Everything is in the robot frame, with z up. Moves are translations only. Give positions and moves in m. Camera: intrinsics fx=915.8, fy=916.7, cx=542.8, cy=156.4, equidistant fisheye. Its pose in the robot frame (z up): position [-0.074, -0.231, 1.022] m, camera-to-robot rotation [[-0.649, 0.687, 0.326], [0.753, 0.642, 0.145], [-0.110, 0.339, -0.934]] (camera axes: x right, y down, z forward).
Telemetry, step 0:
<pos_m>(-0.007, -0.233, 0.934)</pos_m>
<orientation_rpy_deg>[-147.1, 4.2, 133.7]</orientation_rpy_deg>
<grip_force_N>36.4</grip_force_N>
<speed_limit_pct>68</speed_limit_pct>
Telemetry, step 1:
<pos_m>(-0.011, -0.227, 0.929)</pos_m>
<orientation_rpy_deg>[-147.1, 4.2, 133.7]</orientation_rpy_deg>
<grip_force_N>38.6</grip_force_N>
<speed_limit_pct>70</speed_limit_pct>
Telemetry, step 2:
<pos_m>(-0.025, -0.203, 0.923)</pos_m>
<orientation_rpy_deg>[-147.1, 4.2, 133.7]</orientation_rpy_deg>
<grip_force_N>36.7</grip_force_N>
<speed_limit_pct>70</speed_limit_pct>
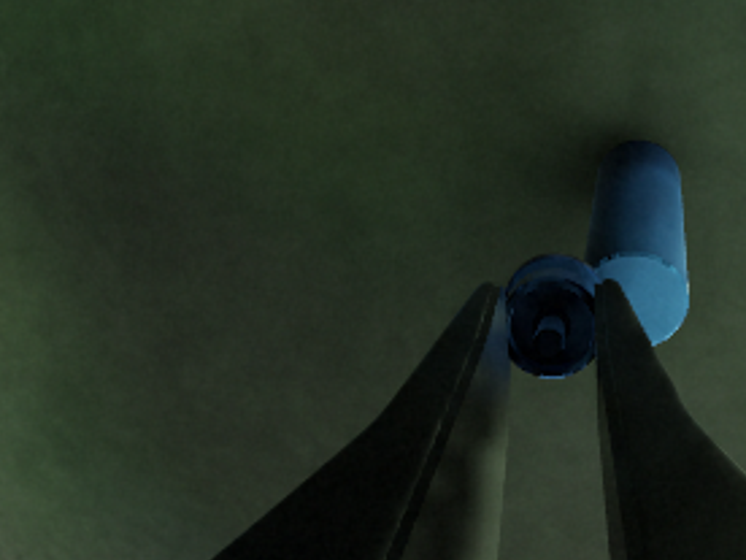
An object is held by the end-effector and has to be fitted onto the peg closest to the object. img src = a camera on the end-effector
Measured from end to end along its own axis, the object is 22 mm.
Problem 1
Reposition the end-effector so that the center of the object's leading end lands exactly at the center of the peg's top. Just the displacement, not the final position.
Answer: (-0.006, 0.009, -0.003)

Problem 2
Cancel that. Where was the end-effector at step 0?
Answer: (-0.007, -0.233, 0.934)
